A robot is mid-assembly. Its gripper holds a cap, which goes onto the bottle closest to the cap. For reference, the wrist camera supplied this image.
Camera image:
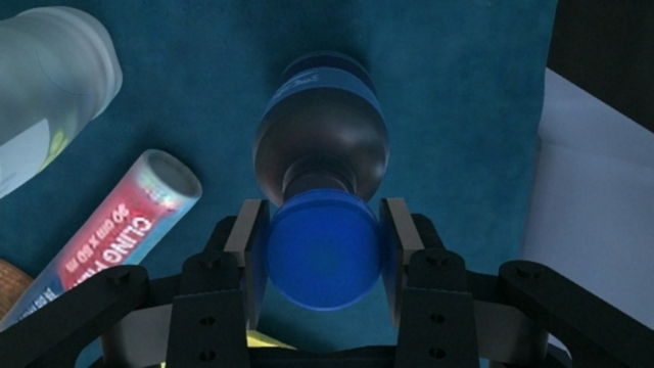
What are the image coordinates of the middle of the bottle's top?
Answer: (319, 203)
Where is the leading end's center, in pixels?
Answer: (324, 241)
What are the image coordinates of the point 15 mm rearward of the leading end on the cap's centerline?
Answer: (324, 255)
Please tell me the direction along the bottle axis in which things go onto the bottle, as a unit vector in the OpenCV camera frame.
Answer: [-0.01, -0.45, 0.90]
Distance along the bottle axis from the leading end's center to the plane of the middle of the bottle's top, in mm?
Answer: 38.1 mm
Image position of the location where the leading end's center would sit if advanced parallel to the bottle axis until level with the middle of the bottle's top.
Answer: (323, 184)
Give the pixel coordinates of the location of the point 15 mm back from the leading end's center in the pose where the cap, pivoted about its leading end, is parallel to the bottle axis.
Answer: (324, 270)
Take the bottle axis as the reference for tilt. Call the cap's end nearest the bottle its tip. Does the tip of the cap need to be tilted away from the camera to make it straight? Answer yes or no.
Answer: no
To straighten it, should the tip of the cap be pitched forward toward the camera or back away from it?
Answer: The tip should be pitched forward toward the camera.
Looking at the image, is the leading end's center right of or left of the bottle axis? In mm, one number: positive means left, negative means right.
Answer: -1.6
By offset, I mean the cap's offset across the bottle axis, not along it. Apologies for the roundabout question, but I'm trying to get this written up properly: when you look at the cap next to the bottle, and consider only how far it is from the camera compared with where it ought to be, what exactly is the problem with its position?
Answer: It's too close to the camera
